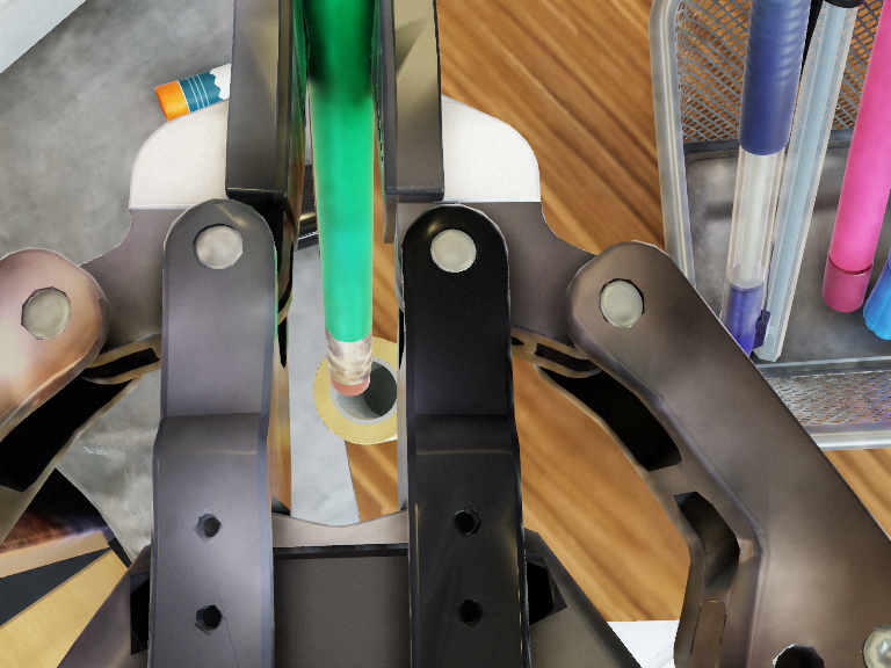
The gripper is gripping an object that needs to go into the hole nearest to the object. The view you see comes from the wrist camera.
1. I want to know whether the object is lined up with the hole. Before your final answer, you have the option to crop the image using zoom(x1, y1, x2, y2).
zoom(290, 290, 430, 430)
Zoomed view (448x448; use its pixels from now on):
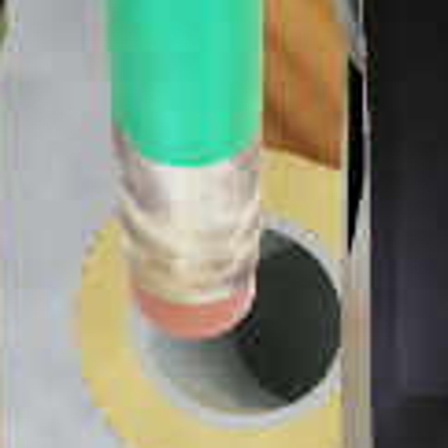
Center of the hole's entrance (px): (242, 320)
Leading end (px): (191, 290)
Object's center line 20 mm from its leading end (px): (183, 148)
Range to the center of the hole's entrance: 25.1 cm
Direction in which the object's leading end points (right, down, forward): [-0.06, 0.50, 0.87]
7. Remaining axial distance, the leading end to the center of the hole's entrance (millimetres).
Hard to tell from nearly end-on: probably 19 to 45 mm. A side view would settle it.
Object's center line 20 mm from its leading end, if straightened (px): (128, 283)
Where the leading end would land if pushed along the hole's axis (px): (251, 297)
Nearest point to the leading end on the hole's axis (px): (181, 315)
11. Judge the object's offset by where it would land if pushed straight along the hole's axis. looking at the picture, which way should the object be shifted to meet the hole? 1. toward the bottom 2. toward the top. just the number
1
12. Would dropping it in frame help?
Yes
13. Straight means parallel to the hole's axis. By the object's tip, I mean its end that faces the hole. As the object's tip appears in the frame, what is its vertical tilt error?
Tip tilted down
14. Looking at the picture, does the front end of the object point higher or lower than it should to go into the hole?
lower
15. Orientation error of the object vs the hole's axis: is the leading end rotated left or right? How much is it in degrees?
9° left
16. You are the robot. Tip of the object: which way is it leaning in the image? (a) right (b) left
b
